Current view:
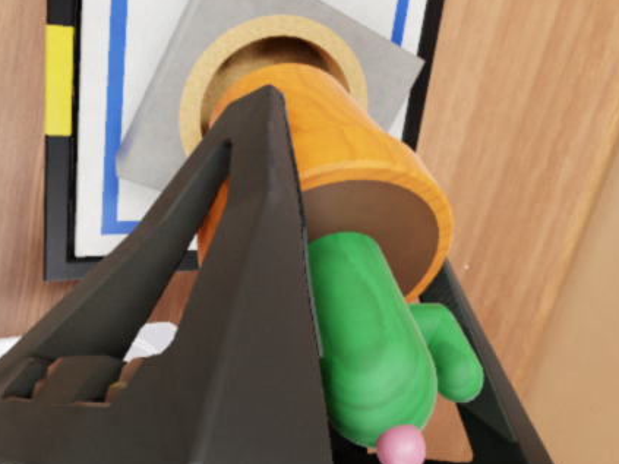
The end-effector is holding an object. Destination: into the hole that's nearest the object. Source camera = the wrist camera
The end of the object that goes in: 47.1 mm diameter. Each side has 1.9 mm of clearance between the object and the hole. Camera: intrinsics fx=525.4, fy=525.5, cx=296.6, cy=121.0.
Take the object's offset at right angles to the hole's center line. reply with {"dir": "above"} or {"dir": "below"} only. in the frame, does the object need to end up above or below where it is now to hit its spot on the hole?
{"dir": "above"}

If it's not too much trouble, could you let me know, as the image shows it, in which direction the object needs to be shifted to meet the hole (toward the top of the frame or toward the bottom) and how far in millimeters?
Toward the top of the frame, 1 mm

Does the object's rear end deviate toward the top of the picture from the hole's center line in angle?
no

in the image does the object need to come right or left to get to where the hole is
right

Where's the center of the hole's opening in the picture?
(279, 115)

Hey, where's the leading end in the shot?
(281, 126)

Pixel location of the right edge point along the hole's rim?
(351, 108)

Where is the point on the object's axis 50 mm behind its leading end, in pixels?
(326, 247)

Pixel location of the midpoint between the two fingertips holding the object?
(337, 162)

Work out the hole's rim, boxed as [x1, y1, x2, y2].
[200, 36, 351, 189]

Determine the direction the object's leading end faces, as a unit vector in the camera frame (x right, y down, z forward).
[-0.23, -0.55, 0.80]

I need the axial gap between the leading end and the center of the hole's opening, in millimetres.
8 mm

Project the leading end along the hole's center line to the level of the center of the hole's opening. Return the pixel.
(273, 119)

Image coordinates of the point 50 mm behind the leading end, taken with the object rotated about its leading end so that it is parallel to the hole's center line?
(353, 188)
